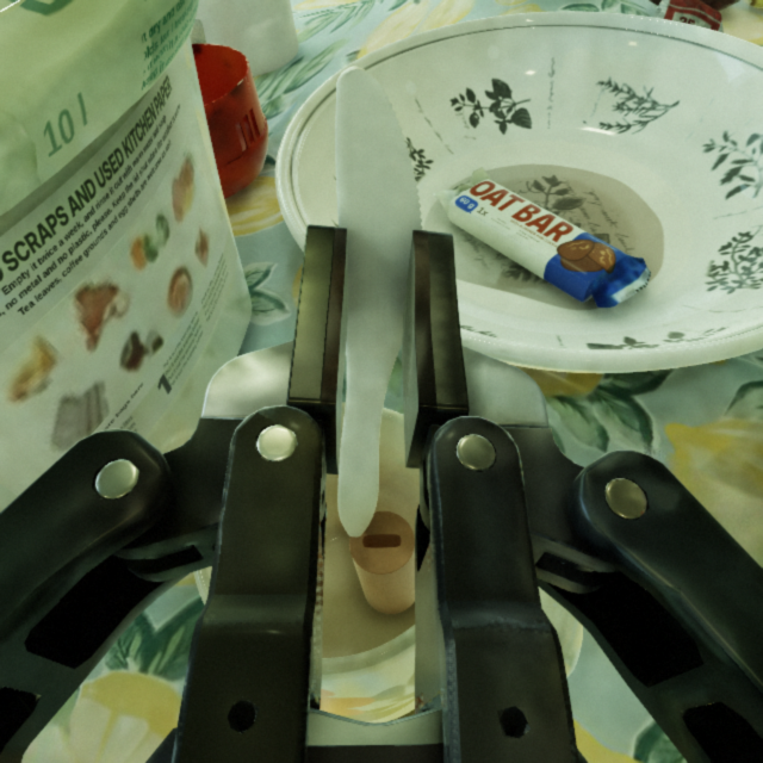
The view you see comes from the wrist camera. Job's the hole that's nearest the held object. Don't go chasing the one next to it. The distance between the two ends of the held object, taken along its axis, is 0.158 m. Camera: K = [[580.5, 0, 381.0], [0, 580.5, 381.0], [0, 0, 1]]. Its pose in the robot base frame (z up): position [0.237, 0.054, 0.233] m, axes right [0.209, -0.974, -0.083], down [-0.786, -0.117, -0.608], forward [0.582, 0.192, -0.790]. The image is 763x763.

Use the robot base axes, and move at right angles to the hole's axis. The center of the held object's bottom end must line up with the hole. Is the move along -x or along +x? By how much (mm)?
1.3 mm +x
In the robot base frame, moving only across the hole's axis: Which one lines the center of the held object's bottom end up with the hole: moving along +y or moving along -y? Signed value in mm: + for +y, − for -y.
-9.1
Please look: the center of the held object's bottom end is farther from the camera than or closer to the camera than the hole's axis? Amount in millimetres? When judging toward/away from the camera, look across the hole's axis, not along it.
2.9 mm farther
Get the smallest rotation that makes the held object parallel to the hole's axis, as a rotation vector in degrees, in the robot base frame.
[-8, -2, 0]
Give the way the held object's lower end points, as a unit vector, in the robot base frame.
[-0.03, 0.14, -0.99]
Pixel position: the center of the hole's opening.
[381, 541]
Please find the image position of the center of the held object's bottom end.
[354, 535]
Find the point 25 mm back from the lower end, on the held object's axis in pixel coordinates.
[357, 503]
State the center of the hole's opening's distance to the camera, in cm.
21.4 cm
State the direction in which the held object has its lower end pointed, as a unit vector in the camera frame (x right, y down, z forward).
[-0.06, 0.61, 0.79]
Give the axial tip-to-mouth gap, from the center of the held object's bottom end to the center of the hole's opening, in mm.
4.4
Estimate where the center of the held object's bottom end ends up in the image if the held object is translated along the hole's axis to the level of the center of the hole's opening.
[356, 540]
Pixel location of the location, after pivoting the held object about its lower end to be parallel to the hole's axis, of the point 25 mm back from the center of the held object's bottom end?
[345, 503]
